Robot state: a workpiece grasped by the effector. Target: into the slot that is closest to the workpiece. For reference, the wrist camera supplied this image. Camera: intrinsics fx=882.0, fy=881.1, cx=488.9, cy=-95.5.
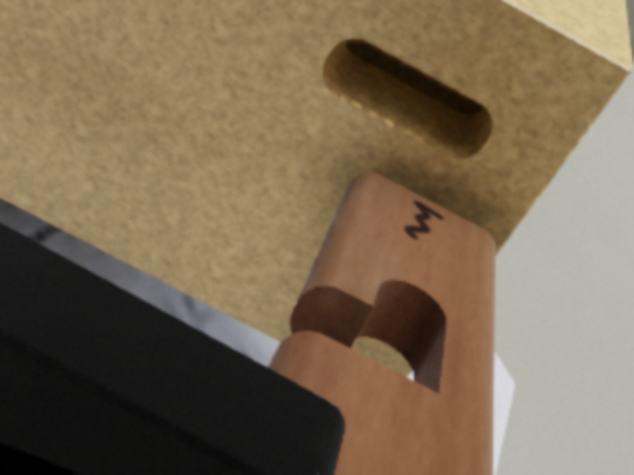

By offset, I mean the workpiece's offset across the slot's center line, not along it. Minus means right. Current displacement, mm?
-8.3 mm

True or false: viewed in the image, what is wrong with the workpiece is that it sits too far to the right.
True

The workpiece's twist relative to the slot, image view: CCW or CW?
CCW

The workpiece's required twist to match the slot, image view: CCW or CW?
CW

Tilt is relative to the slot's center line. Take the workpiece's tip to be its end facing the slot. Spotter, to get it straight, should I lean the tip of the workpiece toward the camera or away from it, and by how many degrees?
Toward the camera, 15°

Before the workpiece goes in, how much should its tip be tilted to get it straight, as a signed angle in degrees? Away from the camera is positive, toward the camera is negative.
-15°

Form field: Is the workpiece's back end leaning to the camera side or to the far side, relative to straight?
The back end leans 15° to the camera side.

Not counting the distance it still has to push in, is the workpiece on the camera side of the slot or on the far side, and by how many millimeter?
On the far side, 19.8 mm.

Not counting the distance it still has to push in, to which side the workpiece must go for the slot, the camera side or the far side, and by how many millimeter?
To the camera side, 19.8 mm.
